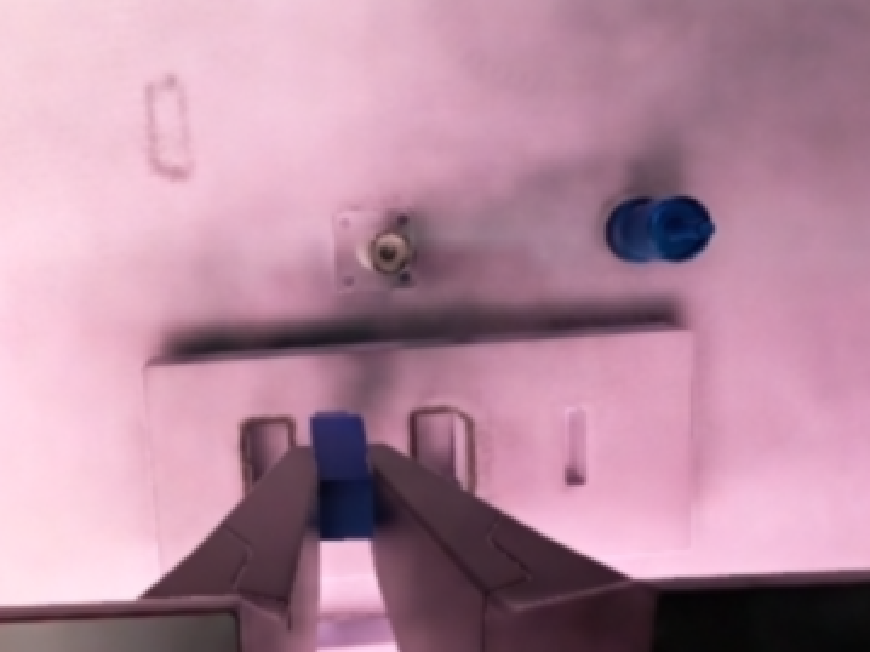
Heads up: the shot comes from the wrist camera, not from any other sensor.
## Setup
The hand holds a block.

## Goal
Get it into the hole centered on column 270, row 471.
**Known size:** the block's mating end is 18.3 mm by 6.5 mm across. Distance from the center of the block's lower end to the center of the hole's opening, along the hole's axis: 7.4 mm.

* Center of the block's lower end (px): (331, 456)
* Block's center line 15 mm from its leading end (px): (339, 483)
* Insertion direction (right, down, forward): [-0.04, -0.11, 0.99]
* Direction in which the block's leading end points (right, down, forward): [0.00, -0.07, 1.00]
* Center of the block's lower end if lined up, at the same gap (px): (270, 485)
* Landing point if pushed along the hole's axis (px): (327, 443)

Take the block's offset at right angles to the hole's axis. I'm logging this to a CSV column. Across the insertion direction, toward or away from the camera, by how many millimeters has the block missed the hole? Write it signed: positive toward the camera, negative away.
4

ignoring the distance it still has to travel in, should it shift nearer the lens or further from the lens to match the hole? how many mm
further from the lens, 4 mm

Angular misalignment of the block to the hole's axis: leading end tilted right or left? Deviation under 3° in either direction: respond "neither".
neither
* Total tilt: 2.9°
